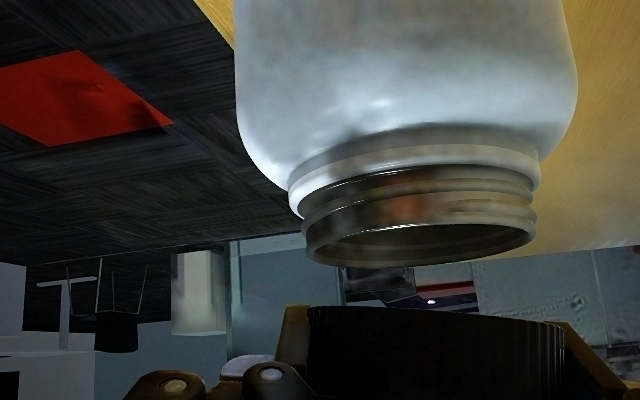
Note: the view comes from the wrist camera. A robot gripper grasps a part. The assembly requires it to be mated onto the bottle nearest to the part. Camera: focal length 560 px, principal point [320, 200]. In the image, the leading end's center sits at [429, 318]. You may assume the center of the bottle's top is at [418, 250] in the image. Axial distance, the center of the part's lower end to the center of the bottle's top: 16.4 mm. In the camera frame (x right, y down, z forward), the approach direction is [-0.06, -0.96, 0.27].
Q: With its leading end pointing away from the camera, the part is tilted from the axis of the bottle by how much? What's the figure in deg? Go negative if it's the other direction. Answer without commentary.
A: 0
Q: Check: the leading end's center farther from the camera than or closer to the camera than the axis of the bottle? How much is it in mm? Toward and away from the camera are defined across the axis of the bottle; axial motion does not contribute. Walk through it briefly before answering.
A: Leading end at [429, 318], bottle at [418, 250]
Gap along the axis ≈ 16.4 mm
Pushed straight on, it lands at [423, 259]
Its miss has a component of 9.5 px farther from the camera
Scale that way ≈ 0.61 px/mm
Offset = 9.5 / 0.61 = 15.6 mm
Answer: farther, 15.6 mm
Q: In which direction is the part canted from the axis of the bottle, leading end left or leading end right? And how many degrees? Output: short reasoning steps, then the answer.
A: Leading end at [429, 318]
20 mm back along its center line: [427, 394]
If it were straight, that would be at [438, 394]
The difference has a component of 11.4 px left
At about 3.81 px/mm, that's 11.4 / 3.81 = 3.0 mm
Its tail end leans asin(3.0 / 20) = 9° that way, so its leading end points right
Answer: right, 9°
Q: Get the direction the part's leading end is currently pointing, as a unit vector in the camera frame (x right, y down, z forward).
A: [0.09, -0.97, 0.24]
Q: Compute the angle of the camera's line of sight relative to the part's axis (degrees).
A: 87°
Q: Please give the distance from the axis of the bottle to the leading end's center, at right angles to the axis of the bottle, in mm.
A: 15.7 mm
